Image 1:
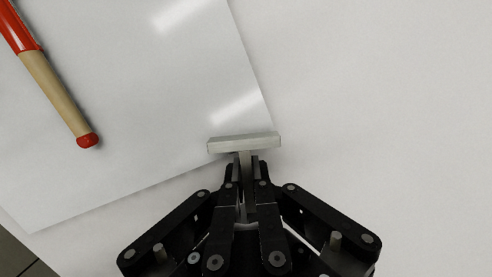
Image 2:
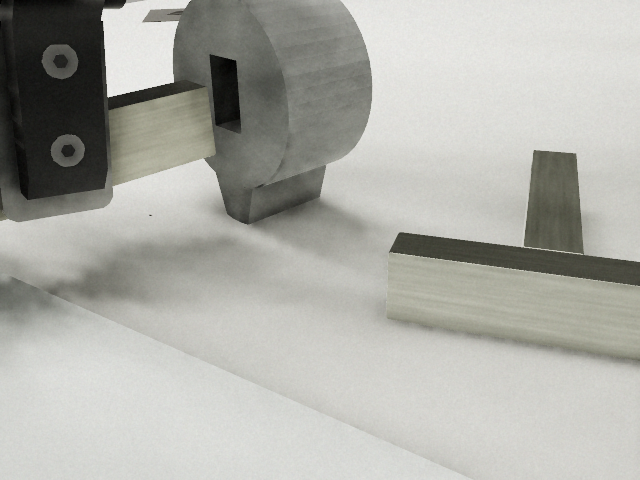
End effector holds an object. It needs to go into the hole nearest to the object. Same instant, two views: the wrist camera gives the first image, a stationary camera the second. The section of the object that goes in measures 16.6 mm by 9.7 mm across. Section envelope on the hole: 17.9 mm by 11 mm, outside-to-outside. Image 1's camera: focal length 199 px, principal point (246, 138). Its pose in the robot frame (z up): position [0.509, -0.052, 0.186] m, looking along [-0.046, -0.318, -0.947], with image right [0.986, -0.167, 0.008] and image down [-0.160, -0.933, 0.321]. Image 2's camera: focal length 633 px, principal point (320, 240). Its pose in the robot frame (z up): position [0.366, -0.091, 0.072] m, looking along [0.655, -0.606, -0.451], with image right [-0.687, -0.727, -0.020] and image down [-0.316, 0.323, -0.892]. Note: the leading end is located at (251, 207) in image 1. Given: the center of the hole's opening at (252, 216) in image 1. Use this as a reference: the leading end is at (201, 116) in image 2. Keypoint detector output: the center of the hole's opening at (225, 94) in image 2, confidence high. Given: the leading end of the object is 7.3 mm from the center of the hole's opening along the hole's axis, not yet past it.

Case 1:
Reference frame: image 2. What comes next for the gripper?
Tilt the object's rear end 4 degrees closer to the camera, pivoting on its leading end. Move the object 3.9 mm up in the image and 1.3 mm closer to the camera. Then slide it straight in.
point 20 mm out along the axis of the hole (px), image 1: (249, 198)
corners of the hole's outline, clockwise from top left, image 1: (246, 211), (257, 209), (258, 223), (246, 224)
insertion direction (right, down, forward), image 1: [0.17, 0.93, 0.32]
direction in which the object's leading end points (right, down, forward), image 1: [0.10, 0.95, 0.28]
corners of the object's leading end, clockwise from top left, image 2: (186, 79), (207, 86), (216, 154), (196, 144)
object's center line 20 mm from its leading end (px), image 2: (124, 137)
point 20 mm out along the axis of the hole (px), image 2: (152, 110)
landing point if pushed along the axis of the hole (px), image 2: (226, 110)
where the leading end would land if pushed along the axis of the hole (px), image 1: (252, 213)
